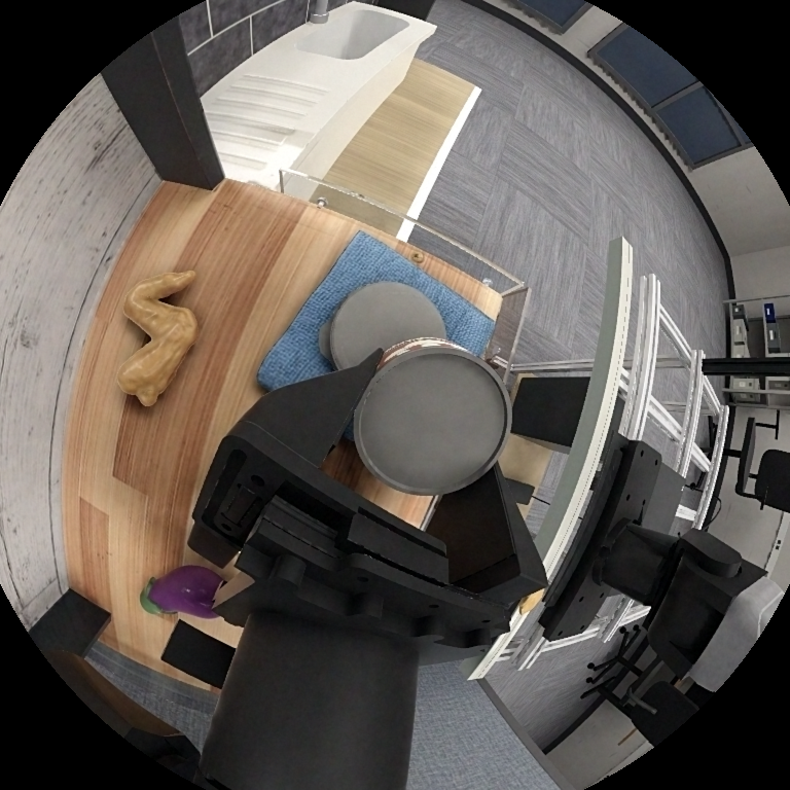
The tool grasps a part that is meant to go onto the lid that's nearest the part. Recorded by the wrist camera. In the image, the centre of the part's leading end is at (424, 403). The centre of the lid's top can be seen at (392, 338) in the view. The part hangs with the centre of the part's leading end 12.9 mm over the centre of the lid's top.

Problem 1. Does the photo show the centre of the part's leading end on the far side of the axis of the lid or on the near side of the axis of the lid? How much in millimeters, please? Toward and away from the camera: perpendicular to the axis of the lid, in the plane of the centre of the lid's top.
7.8 mm to the far side

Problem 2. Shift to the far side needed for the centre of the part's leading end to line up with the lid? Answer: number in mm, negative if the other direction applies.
-7.8

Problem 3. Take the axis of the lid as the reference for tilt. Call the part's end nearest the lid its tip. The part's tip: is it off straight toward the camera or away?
Away, by 14°.

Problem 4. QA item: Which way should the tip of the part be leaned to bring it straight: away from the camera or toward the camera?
The tip should be leaned 14° toward the camera.
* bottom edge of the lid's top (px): (400, 398)
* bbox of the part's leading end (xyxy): [357, 336, 487, 461]
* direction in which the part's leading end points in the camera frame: [-0.06, -0.31, 0.95]
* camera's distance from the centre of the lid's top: 15.6 cm
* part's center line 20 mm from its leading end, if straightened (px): (441, 406)
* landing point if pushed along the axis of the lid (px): (415, 402)
